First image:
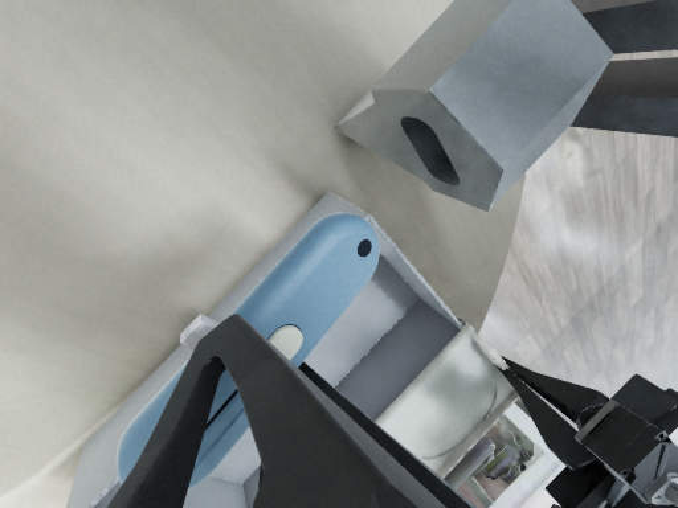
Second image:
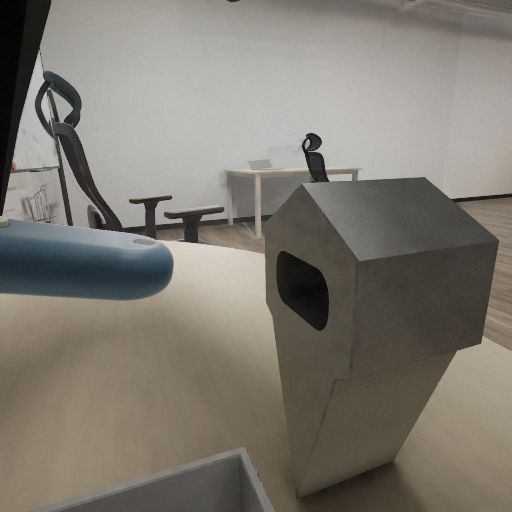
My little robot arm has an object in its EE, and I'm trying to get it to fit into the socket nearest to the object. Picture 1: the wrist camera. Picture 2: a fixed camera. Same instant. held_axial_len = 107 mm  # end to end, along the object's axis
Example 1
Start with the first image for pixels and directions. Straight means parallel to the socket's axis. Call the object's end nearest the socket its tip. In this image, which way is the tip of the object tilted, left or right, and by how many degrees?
Left, 2.3 degrees

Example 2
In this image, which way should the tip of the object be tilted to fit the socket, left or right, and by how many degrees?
Right, 2.3 degrees

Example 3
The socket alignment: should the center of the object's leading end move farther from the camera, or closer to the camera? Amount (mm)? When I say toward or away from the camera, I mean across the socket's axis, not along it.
12 mm farther

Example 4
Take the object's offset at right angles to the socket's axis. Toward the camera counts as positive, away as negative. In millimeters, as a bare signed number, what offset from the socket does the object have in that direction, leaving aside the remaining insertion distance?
12
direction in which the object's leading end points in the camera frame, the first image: [0.64, -0.74, 0.22]
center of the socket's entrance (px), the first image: [430, 153]

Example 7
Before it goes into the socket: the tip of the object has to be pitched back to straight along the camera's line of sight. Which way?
Toward the lens
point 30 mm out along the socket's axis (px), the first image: [378, 208]
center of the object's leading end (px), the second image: [173, 268]
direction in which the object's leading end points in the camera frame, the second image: [0.95, 0.11, 0.30]
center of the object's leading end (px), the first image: [367, 224]
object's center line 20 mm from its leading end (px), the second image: [101, 261]
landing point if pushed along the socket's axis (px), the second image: [290, 253]
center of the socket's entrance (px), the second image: [298, 287]
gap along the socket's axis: 39 mm
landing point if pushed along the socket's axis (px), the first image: [442, 145]
